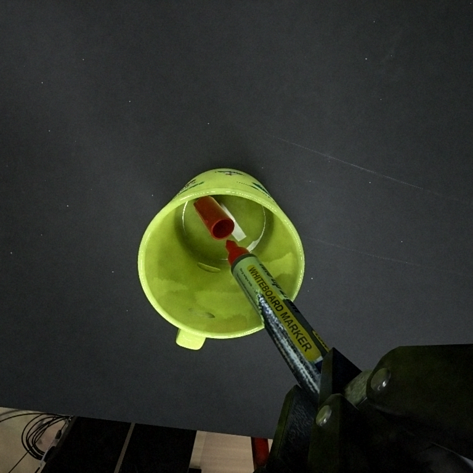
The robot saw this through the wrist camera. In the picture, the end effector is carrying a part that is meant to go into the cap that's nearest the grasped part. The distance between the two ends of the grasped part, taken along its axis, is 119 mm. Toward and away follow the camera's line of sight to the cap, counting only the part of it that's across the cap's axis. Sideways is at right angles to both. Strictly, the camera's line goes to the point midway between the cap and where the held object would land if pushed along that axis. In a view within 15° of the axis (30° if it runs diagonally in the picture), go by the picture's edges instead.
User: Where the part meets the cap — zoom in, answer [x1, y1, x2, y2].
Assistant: [160, 190, 260, 290]
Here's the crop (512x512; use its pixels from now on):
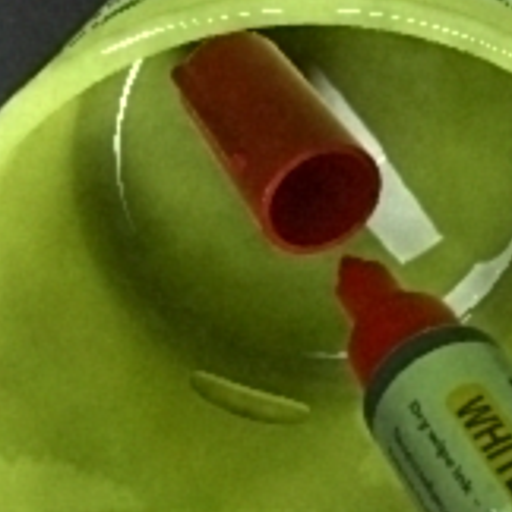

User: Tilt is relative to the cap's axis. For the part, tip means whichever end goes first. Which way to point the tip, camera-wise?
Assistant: Toward the camera.

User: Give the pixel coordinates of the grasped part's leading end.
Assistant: (344, 259)

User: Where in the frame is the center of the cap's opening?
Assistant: (322, 200)

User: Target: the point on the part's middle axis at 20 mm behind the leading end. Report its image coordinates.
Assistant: (408, 350)

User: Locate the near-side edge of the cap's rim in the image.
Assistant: (296, 166)

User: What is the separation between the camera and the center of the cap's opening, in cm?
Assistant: 18.8 cm

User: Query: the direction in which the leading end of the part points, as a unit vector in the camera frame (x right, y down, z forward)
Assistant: [-0.40, -0.53, 0.75]

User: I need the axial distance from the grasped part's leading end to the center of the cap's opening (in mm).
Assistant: 10.9

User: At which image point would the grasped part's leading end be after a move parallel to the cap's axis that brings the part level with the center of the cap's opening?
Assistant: (310, 212)
